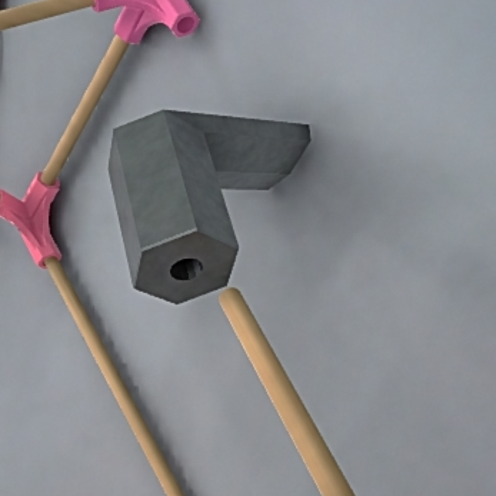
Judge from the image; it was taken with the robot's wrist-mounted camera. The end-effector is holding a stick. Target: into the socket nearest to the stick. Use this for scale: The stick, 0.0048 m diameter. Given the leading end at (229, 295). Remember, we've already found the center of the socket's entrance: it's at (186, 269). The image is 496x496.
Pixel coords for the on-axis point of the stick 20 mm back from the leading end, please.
(263, 359)
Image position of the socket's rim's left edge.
(170, 273)
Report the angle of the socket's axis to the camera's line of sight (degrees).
51 deg
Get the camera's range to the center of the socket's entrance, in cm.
17.7 cm
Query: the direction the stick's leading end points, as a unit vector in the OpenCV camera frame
[-0.39, -0.63, 0.68]
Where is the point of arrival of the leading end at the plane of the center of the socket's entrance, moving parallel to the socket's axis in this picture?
(223, 276)
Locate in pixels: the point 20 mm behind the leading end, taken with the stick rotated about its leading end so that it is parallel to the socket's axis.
(252, 375)
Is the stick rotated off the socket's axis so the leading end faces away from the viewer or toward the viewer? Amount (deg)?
away, 10 deg
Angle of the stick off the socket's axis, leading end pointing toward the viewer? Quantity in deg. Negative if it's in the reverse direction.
-10
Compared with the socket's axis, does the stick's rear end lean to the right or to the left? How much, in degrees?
right, 8 deg
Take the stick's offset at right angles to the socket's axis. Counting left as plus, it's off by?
-7 mm
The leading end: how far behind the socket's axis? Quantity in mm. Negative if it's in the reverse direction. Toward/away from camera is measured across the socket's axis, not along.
6
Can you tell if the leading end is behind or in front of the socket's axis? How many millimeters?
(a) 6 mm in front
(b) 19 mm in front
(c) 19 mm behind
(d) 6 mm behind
d
